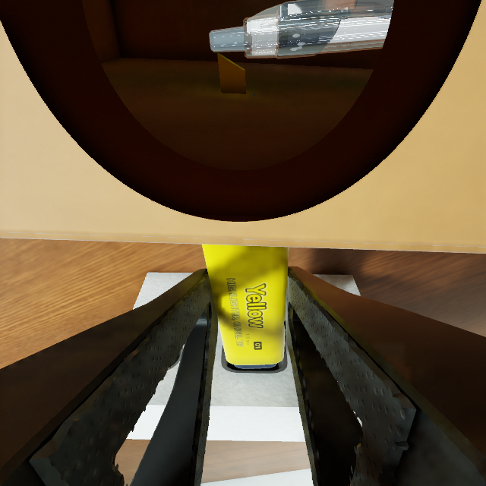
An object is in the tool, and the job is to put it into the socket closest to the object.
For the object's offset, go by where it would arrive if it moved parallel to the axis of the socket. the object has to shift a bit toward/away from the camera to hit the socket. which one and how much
away, 3.0 mm
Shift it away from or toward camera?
Away
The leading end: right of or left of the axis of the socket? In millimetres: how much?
right, 0.6 mm
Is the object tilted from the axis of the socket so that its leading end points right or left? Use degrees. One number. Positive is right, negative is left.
4.4
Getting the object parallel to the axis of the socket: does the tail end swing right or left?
right
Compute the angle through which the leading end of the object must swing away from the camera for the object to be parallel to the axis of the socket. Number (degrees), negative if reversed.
0.1
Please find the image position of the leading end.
(255, 359)
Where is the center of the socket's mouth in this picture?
(254, 354)
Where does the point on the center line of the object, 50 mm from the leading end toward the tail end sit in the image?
(248, 277)
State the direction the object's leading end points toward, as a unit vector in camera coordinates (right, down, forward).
[0.07, 0.78, 0.62]
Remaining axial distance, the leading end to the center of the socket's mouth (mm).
1.7 mm
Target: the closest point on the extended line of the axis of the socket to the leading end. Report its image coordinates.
(254, 352)
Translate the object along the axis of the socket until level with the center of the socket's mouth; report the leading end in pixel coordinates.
(255, 361)
